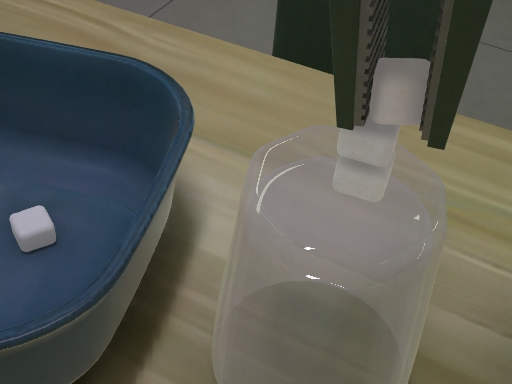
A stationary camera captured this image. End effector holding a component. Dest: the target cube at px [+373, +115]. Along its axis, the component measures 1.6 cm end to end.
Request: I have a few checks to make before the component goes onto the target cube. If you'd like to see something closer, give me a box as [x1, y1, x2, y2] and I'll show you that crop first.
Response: [320, 0, 500, 180]
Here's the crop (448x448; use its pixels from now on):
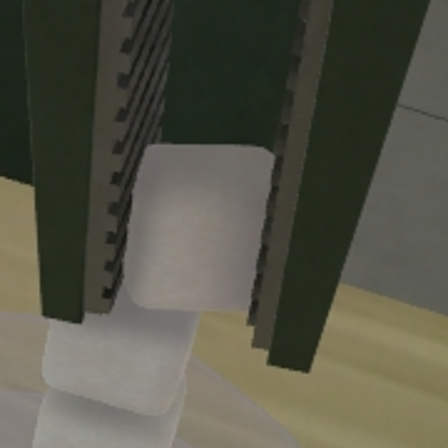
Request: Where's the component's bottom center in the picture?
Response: [190, 290]
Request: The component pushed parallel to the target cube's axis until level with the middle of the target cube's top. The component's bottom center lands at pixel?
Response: [187, 303]
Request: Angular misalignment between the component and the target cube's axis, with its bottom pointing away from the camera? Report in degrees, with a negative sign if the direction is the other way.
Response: -5
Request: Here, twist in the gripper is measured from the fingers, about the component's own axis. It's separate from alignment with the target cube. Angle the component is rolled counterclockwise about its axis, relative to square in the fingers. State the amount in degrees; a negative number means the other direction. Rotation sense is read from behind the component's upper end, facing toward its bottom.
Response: 19
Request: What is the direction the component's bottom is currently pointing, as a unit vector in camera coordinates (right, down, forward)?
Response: [-0.02, 0.79, 0.61]
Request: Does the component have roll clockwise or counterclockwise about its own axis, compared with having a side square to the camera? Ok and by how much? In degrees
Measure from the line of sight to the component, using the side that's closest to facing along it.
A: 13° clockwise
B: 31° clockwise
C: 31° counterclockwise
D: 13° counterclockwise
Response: D
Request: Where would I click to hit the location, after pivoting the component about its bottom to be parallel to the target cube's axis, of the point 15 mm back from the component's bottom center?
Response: [220, 180]
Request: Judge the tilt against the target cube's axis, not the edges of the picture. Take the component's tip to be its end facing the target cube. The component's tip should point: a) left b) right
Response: a
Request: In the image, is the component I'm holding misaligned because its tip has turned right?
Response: Yes
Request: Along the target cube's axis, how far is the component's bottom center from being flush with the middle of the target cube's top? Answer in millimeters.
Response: 1.9 mm
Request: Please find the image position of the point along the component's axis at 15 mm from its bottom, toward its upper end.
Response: [210, 173]
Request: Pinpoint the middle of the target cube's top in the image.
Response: [133, 287]
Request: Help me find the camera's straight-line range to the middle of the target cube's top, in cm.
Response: 20.4 cm
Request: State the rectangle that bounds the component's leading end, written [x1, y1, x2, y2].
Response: [117, 261, 267, 320]
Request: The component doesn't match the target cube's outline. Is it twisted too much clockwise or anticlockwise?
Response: anticlockwise
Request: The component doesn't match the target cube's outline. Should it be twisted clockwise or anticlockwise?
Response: clockwise
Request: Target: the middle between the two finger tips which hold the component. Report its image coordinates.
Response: [198, 253]
